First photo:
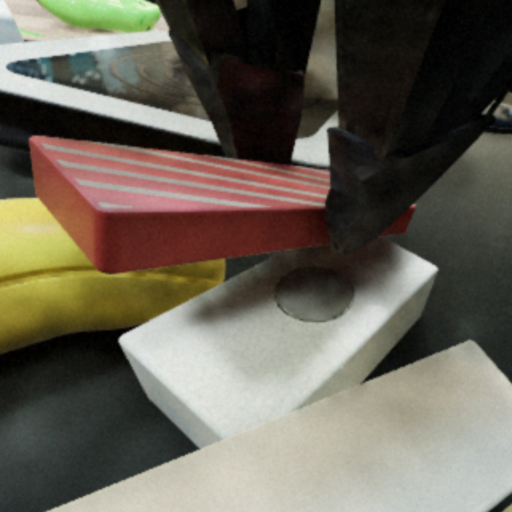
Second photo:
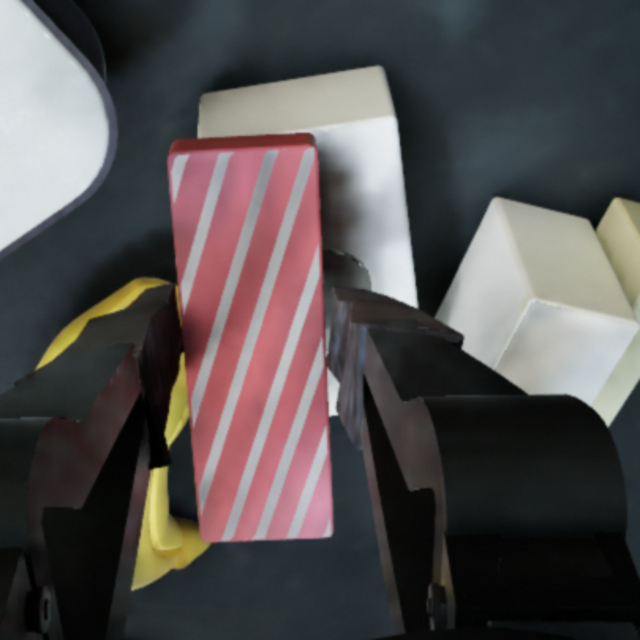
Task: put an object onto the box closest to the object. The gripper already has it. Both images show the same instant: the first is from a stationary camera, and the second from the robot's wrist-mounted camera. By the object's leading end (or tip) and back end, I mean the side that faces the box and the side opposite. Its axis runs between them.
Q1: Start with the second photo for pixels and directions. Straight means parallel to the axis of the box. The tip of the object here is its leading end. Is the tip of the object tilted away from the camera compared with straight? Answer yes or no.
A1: yes
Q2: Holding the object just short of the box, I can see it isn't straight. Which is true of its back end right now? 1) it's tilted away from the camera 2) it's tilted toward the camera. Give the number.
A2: 2
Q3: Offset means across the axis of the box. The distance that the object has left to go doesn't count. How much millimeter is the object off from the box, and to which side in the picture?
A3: 13.1 mm to the left
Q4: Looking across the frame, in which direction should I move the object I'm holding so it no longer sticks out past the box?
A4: To the right.
